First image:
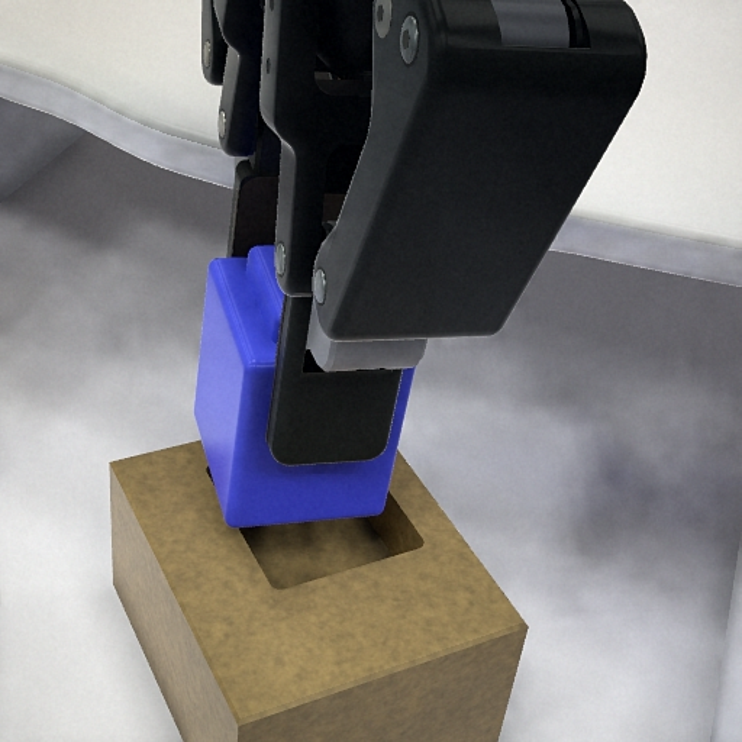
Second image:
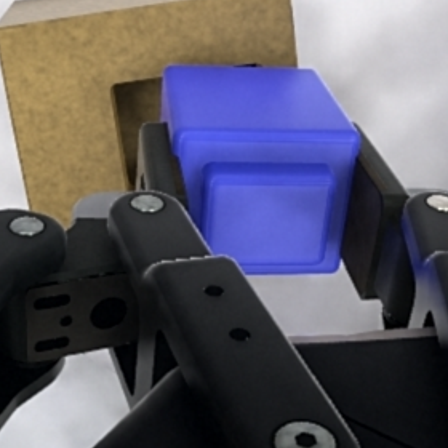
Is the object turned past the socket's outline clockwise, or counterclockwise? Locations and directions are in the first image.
clockwise
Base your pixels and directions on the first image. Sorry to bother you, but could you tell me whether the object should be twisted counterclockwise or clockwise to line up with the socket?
Counterclockwise
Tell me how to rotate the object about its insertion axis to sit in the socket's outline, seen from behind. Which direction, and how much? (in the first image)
Counterclockwise, 10.2 degrees
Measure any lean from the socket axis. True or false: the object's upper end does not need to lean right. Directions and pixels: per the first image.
true
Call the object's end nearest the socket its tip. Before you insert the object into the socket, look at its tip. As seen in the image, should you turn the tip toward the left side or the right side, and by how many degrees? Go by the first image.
The right side, 3.2 degrees
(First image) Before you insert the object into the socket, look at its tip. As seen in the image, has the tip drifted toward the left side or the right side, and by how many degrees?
The left side, 3.2 degrees
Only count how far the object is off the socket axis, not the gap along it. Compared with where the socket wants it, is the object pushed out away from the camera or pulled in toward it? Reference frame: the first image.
Pushed out
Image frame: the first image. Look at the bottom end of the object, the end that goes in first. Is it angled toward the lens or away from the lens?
toward
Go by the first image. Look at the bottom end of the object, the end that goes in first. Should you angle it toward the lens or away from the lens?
away
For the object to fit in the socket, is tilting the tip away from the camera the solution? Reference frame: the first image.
Yes
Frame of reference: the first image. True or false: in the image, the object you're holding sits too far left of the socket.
True
